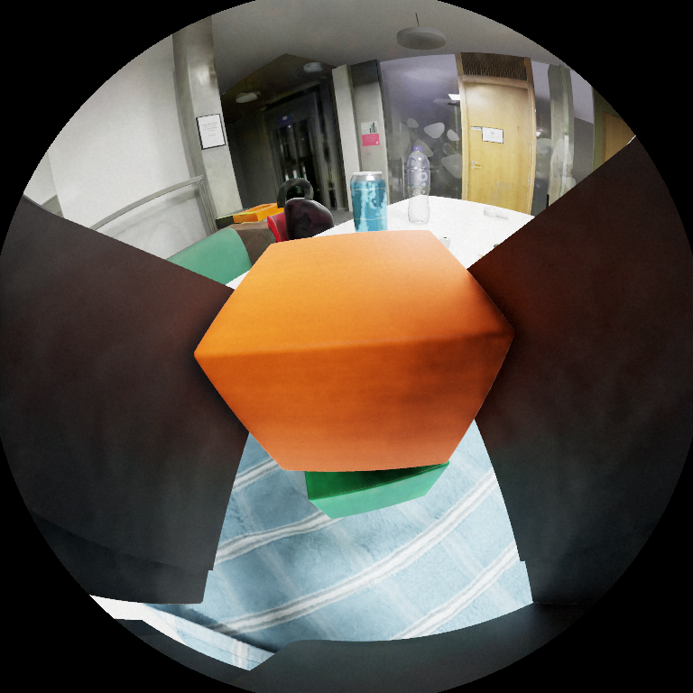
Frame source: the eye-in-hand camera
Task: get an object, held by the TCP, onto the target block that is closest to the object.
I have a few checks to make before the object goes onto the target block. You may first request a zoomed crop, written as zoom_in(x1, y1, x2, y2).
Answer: zoom_in(200, 130, 580, 510)
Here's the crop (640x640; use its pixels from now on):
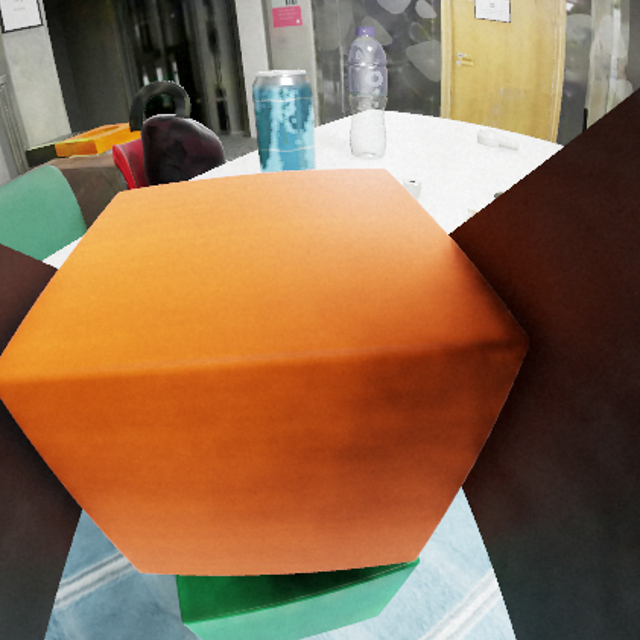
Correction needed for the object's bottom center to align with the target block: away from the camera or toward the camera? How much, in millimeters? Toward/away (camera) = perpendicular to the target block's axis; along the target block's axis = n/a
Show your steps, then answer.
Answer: Bottom at (273, 459), target block at (276, 494)
Gap along the axis ≈ 11.1 mm
Pushed straight on, it lands at (276, 487)
Its miss has a component of 7.8 px away from the camera
Scale that way ≈ 3.79 px/mm
Offset = 7.8 / 3.79 = 2.1 mm
Answer: 2.1 mm toward
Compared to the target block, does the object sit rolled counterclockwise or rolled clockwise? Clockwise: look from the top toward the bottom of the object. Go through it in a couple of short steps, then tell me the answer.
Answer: Across its bottom, its midline runs from (155, 463) to (392, 450)
Matched to the target block, that would run from (154, 484) to (385, 431)
So it's rolled about 12° clockwise
Answer: clockwise
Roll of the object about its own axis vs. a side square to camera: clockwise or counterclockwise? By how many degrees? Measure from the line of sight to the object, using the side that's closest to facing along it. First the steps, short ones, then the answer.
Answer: Across its bottom, its midline runs from (155, 463) to (392, 450)
Square to the camera, that would run from (155, 468) to (391, 445)
So it's rolled about 3° clockwise
Answer: 3° clockwise
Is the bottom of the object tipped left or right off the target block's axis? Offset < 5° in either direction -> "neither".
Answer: neither
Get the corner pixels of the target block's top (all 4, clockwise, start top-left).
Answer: (159, 433), (343, 392), (423, 561), (179, 625)
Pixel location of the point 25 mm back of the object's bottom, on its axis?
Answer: (264, 371)
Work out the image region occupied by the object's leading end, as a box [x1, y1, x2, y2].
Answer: [138, 368, 417, 574]
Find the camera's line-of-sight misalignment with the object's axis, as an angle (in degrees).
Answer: 34
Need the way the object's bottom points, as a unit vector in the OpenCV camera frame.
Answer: [0.10, 0.73, 0.67]
